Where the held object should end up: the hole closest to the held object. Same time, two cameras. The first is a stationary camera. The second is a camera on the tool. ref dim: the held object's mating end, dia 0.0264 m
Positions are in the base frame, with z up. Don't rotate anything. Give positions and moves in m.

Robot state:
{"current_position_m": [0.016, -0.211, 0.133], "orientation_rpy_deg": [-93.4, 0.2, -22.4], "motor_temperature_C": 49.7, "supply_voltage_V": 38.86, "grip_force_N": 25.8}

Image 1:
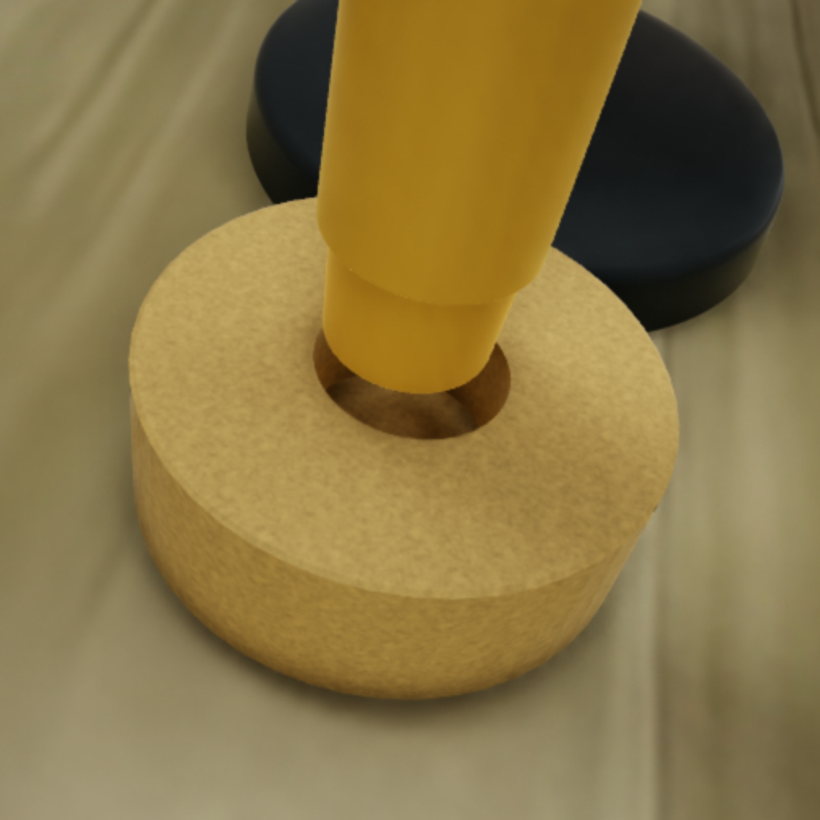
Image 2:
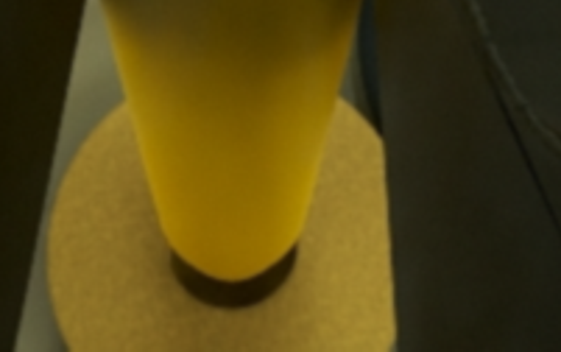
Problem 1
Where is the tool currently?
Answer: [0.016, -0.211, 0.133]

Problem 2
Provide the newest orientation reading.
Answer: [-93.4, 0.2, -22.4]

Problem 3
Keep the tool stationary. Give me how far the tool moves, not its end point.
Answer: [0.000, 0.000, 0.000]
